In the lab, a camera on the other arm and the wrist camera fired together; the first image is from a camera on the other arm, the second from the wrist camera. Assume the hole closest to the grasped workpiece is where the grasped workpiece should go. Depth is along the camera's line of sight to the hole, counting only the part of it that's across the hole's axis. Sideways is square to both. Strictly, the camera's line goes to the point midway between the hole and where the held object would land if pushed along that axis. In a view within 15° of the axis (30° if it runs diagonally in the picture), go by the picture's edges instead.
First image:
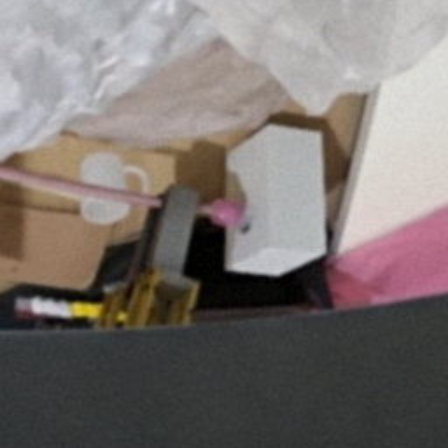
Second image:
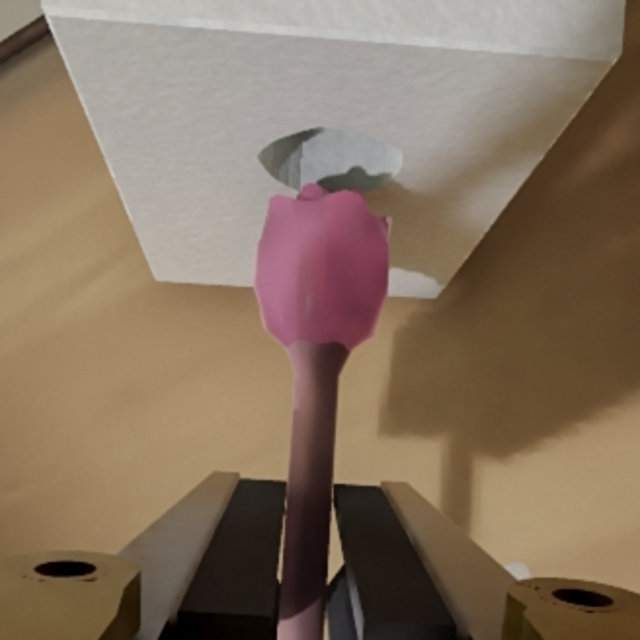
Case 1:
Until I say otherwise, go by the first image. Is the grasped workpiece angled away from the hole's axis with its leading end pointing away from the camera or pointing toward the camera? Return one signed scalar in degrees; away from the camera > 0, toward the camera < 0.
1
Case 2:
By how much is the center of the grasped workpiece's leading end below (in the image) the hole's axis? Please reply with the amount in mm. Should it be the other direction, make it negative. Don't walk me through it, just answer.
-3.0
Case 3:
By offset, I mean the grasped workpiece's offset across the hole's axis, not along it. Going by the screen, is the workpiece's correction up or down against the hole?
The correction is down on the screen.
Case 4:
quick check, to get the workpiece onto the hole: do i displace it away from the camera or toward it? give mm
toward the camera, 1.1 mm
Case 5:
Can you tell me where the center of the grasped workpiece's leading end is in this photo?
[240, 215]
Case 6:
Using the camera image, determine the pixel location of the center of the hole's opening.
[245, 220]
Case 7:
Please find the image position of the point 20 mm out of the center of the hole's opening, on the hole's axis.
[220, 216]
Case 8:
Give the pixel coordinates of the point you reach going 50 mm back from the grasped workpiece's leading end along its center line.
[177, 205]
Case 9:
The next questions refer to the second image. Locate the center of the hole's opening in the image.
[331, 164]
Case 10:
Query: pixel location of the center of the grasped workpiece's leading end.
[327, 200]
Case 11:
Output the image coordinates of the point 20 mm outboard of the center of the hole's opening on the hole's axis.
[324, 303]
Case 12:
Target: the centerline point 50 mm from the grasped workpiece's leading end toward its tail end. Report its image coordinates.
[307, 532]
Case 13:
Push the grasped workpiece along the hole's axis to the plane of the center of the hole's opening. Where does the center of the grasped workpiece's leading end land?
[329, 174]
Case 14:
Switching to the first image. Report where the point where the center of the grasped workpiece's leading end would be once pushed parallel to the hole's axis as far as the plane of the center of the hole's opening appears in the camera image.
[245, 215]
